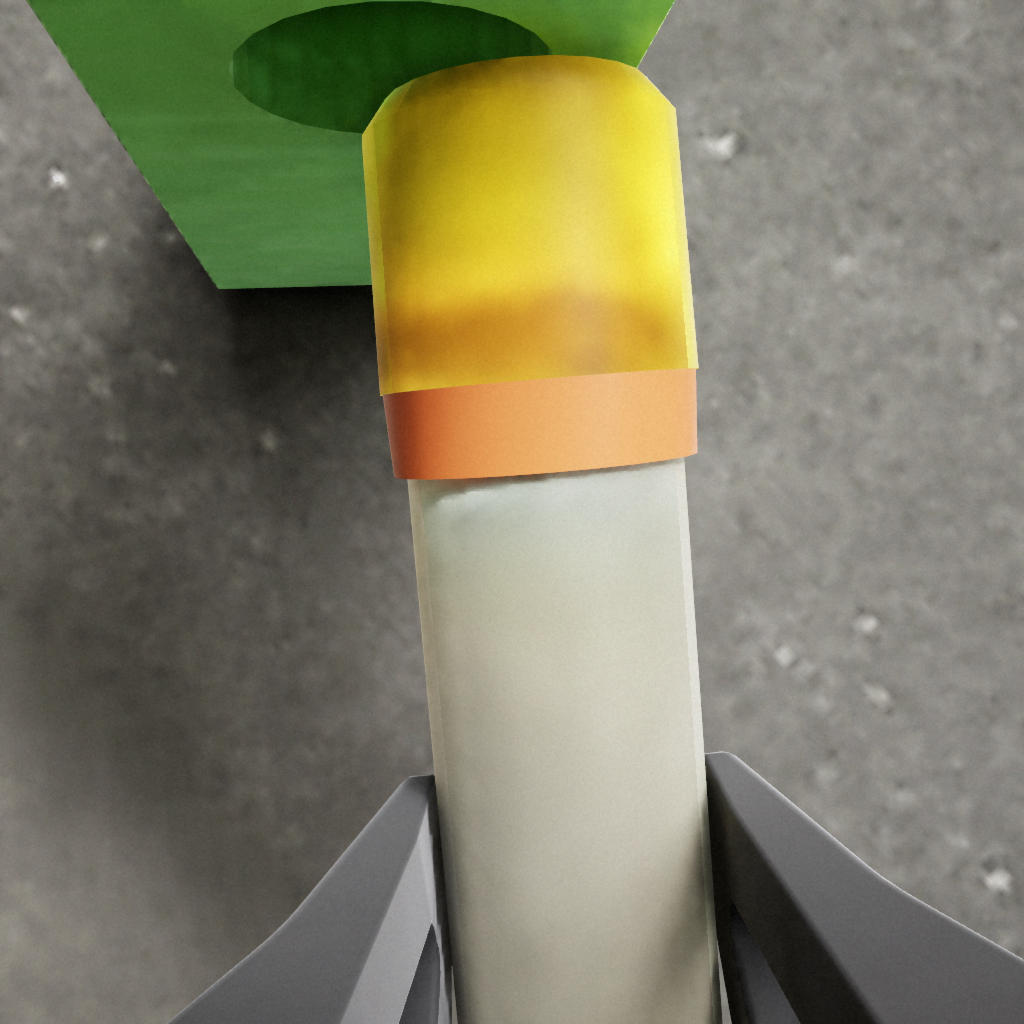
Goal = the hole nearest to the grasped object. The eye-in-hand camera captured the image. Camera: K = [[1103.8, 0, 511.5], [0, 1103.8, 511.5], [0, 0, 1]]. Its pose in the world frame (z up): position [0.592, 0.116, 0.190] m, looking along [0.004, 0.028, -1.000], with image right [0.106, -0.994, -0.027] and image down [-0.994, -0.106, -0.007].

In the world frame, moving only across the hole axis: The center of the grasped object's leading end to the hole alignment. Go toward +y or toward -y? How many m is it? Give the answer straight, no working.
+y, 0.0110 m

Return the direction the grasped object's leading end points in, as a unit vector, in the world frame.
[0.98, 0.19, 0.11]

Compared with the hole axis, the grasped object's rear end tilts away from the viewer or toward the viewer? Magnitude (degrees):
away, 6 degrees

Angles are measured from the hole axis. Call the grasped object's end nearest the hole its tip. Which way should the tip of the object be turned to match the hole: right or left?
Right

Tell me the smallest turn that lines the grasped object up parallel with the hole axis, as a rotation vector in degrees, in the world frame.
[-1, 6, -2]

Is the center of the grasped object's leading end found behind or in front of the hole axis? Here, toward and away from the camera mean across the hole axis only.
in front

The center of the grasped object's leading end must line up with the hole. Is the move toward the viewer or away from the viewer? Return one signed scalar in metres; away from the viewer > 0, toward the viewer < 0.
+0.0044

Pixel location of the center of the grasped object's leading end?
(515, 98)

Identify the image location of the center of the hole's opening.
(395, 77)

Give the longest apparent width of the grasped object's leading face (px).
290 px

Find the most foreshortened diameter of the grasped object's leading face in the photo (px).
81 px

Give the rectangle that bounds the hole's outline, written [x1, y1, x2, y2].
[228, 1, 556, 134]

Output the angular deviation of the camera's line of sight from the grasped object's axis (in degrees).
75 degrees

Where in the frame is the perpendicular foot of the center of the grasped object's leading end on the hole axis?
(397, 121)

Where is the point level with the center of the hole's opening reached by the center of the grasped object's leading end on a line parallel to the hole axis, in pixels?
(513, 52)

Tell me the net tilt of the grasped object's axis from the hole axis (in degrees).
6 degrees
